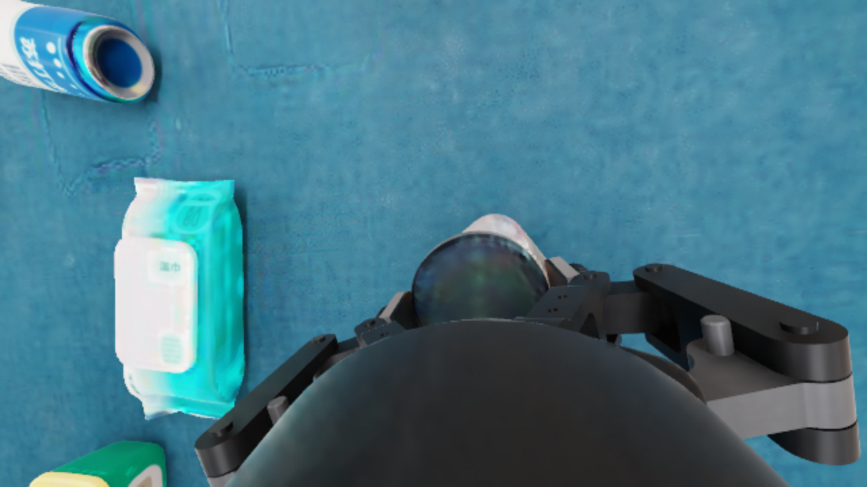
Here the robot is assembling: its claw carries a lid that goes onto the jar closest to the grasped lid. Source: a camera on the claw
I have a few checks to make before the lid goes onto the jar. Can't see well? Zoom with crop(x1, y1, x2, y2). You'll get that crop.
crop(320, 150, 570, 400)
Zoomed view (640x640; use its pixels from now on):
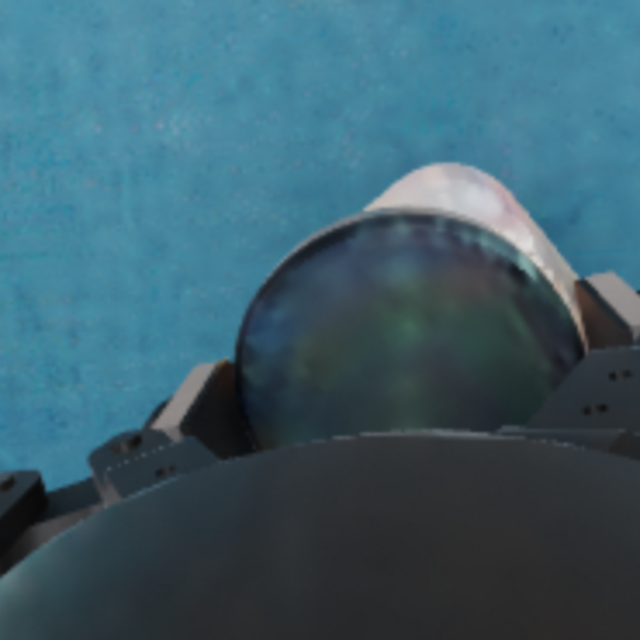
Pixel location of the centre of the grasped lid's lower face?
[408, 371]
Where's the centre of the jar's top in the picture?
[438, 350]
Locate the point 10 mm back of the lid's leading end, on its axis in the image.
[409, 389]
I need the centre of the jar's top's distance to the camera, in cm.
20.2 cm
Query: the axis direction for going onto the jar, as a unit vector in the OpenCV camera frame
[0.13, -0.05, 0.99]
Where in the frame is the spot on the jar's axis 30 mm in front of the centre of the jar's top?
[443, 378]
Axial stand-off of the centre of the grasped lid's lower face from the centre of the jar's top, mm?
Hard to tell from nearly end-on: probably 17 to 38 mm. A side view would settle it.
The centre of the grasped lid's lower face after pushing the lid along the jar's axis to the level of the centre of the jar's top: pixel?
[408, 353]
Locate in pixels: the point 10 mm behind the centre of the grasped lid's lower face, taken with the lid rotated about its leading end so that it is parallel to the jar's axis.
[408, 381]
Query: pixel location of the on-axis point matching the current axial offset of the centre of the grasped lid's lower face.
[441, 368]
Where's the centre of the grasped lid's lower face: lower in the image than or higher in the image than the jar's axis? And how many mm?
1 mm lower
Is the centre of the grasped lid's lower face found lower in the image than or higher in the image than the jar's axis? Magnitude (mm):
1 mm lower
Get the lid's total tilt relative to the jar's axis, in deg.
8.4
